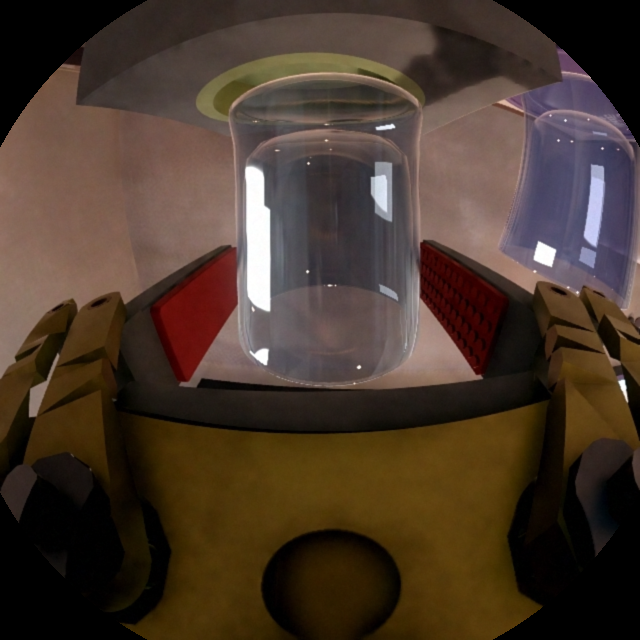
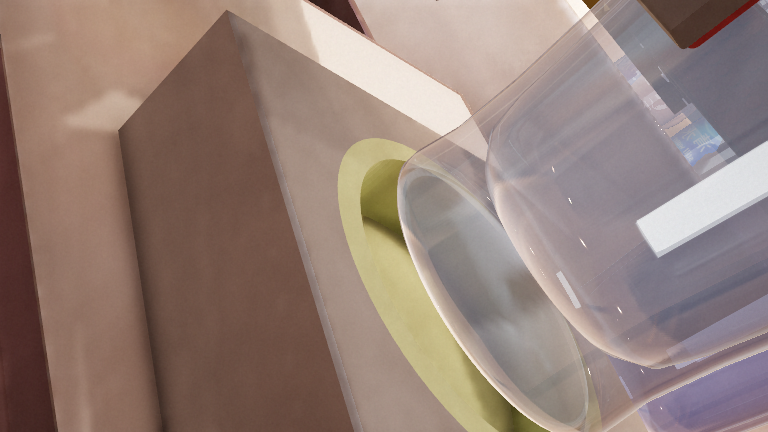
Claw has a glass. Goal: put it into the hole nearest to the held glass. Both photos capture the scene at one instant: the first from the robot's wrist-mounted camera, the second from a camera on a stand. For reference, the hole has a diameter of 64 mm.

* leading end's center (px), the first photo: (325, 105)
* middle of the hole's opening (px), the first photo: (310, 102)
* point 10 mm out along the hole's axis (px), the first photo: (310, 127)
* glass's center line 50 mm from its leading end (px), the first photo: (328, 241)
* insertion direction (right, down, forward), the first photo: [-0.01, -0.86, -0.51]
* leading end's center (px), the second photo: (499, 291)
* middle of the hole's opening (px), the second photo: (480, 293)
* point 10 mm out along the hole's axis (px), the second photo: (522, 265)
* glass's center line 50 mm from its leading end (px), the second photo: (736, 138)
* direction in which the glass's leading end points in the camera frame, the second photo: [-0.72, 0.56, 0.41]
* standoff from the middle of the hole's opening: 1.7 mm
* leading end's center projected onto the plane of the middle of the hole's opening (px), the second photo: (493, 296)
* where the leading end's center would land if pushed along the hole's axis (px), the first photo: (325, 101)

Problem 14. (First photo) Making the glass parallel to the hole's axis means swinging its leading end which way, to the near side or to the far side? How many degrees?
0 degrees

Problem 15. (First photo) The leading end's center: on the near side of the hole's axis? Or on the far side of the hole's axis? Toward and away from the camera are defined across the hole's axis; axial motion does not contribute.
near side

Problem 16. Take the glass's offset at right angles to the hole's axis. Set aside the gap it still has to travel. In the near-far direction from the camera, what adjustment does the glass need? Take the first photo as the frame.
Move it farther from the camera.
